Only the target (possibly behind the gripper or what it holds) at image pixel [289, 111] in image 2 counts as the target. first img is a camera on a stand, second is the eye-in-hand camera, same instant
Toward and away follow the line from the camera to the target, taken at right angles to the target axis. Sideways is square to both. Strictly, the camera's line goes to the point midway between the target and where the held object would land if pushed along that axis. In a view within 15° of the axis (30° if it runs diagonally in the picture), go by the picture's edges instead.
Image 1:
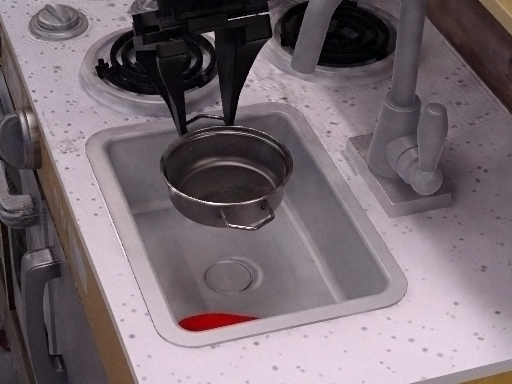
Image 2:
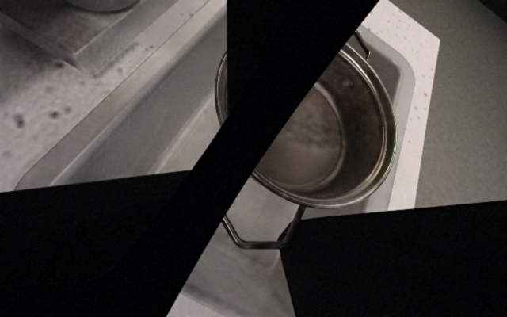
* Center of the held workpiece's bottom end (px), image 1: x=226, y=195
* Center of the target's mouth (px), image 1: x=238, y=209
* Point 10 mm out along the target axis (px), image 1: x=239, y=199
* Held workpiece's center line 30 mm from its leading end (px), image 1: x=226, y=163
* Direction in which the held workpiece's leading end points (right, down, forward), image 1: [-0.01, 0.79, 0.62]
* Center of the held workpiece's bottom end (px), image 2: x=290, y=127
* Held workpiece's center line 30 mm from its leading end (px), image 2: x=318, y=103
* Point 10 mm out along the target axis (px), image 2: x=295, y=103
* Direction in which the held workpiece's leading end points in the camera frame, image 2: [-0.27, 0.24, 0.93]
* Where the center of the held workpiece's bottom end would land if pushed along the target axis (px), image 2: x=287, y=130
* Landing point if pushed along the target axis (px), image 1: x=226, y=199

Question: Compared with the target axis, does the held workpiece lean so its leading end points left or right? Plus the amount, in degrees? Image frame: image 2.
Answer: Left, 1.2 degrees

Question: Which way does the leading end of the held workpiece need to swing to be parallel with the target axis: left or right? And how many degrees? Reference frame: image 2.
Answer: Right, 1.2 degrees

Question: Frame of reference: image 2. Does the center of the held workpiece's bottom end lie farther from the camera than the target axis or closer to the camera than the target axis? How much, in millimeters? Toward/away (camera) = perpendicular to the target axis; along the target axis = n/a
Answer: Closer, 12.4 mm

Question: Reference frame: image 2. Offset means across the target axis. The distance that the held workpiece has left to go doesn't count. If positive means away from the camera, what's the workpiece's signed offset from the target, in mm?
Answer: -12.4 mm
